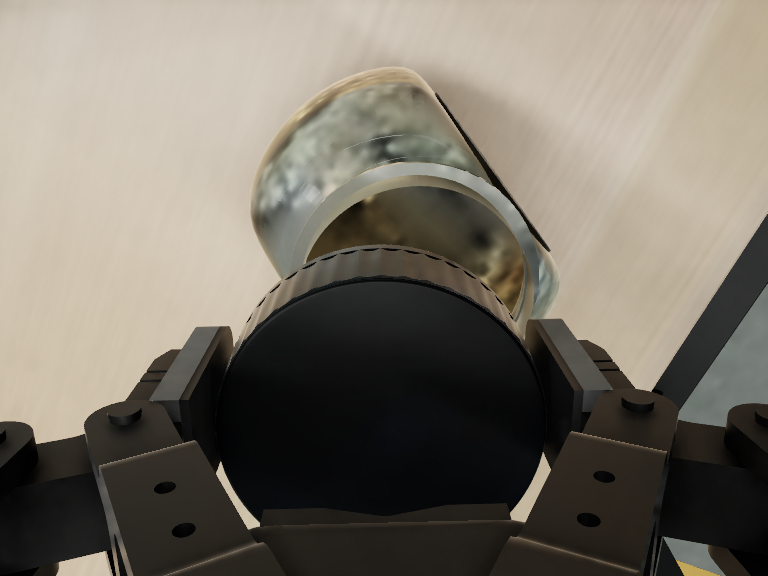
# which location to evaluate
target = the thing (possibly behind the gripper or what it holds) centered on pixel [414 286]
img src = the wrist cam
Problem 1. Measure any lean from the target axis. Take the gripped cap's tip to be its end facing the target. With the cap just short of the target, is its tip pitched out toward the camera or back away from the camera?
Back away from the camera
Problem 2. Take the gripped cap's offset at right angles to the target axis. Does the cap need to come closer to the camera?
Yes.
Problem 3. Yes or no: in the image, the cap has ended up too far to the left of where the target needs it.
Yes
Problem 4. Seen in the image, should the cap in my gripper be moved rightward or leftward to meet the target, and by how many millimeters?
Rightward, 10.3 mm
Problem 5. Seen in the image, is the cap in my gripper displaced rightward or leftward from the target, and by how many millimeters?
Leftward, 10.3 mm
